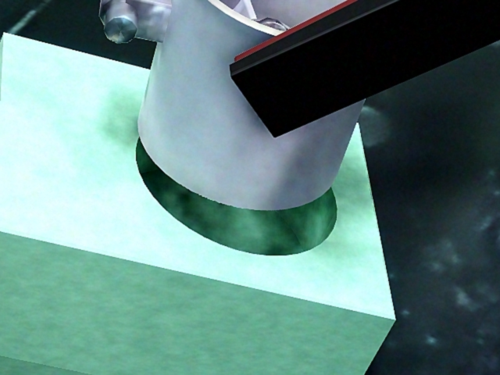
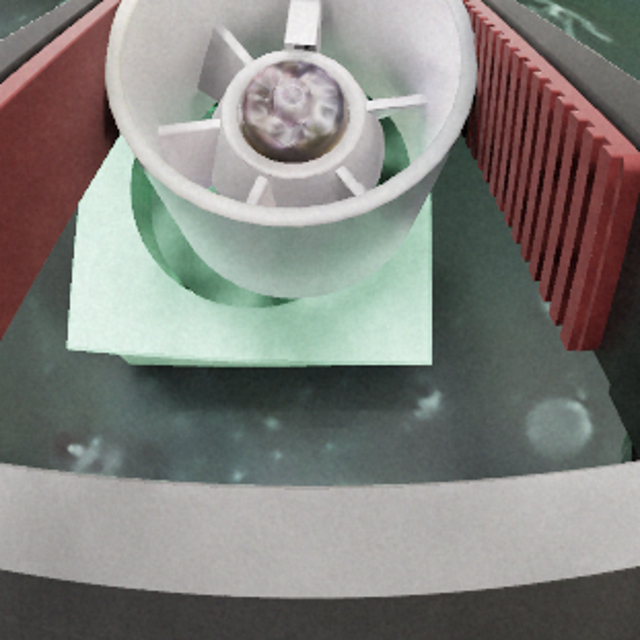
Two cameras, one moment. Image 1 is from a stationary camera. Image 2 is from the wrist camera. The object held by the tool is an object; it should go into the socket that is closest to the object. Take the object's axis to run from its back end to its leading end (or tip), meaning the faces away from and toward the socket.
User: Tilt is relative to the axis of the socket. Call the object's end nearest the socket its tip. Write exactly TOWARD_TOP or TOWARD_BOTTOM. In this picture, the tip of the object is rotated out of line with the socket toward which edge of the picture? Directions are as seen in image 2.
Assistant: TOWARD_BOTTOM

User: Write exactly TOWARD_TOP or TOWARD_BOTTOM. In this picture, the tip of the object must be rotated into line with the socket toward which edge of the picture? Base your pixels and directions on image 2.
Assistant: TOWARD_TOP

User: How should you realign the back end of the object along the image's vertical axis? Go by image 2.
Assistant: Tilt it down

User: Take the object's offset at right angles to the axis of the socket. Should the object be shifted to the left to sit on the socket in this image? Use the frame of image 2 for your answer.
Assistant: Yes

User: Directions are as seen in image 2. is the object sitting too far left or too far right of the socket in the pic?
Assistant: too far right

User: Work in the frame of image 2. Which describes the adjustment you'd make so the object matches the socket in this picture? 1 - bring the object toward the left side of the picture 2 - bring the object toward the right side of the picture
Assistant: 1
